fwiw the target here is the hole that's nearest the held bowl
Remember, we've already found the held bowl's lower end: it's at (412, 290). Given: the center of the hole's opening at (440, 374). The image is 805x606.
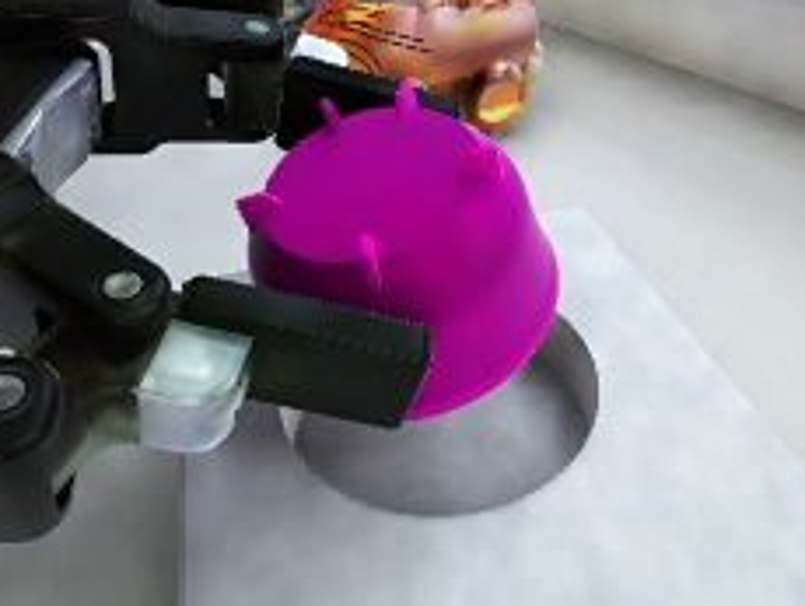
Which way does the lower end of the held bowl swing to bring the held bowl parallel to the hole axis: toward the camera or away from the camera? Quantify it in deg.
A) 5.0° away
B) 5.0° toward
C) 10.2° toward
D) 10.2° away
C
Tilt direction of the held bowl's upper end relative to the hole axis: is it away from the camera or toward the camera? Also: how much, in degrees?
toward, 10.2°
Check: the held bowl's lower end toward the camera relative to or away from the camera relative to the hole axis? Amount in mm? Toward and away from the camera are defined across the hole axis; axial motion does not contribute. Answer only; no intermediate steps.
away, 10.5 mm
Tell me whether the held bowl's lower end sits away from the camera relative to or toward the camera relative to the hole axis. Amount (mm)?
away, 10.5 mm
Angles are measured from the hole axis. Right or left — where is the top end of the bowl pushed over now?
It is pushed over to the left.
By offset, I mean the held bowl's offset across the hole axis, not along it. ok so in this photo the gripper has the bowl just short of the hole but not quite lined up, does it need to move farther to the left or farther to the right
farther to the right
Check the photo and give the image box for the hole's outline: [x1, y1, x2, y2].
[280, 275, 599, 517]
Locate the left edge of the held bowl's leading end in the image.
(272, 315)
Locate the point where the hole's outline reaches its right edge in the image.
(595, 365)
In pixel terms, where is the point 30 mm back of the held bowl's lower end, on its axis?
(372, 183)
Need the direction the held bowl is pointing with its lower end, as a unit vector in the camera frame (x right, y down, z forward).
[0.19, 0.70, 0.69]
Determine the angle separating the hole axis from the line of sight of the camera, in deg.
43.5°
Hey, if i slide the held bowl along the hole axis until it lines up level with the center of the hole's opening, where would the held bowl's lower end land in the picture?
(415, 339)
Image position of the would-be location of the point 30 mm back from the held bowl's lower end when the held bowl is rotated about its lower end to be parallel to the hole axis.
(404, 161)
